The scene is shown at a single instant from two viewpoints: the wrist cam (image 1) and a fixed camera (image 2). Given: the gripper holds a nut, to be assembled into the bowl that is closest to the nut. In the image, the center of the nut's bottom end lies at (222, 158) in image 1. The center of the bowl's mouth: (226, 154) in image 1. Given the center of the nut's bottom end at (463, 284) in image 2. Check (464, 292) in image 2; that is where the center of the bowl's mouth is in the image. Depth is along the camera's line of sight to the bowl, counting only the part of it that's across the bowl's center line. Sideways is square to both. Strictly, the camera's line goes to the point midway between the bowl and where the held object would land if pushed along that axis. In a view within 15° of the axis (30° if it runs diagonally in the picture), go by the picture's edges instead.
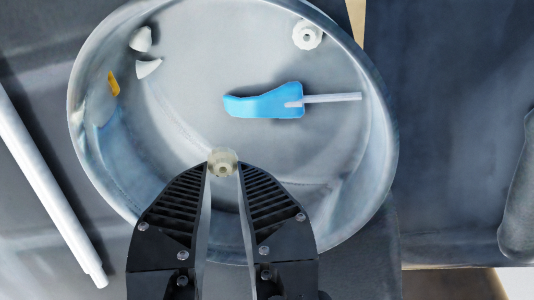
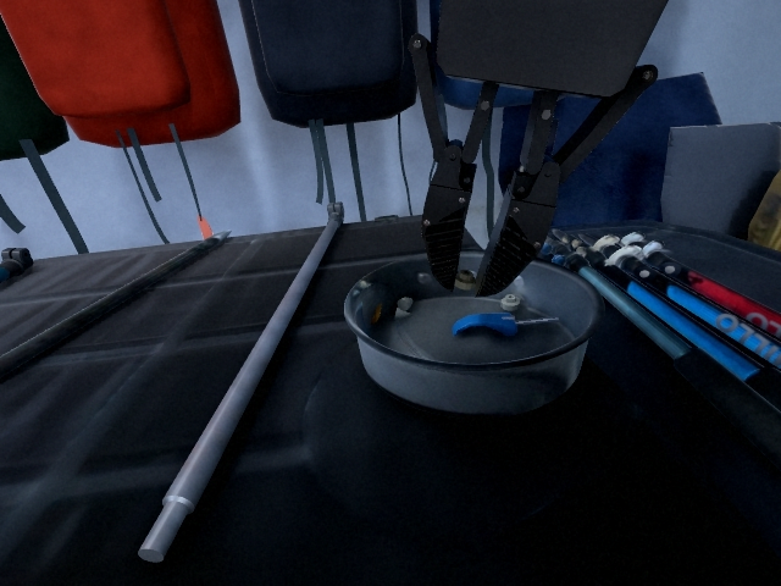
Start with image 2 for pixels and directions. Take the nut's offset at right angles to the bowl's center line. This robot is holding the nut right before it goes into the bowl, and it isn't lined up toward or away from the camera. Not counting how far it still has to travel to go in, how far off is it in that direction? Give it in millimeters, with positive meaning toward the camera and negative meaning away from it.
-1.1 mm
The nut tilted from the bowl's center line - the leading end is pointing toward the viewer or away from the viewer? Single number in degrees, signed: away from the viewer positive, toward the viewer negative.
2
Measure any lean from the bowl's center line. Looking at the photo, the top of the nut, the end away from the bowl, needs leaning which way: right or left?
left
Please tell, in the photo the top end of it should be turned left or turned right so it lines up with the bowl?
left
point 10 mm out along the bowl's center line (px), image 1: (222, 166)
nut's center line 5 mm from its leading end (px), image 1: (222, 164)
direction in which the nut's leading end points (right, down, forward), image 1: [-0.11, -0.56, 0.82]
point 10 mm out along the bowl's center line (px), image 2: (464, 278)
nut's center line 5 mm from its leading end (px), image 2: (465, 278)
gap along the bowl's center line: 5.1 mm
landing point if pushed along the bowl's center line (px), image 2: (463, 291)
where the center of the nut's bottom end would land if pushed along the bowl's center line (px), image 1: (224, 152)
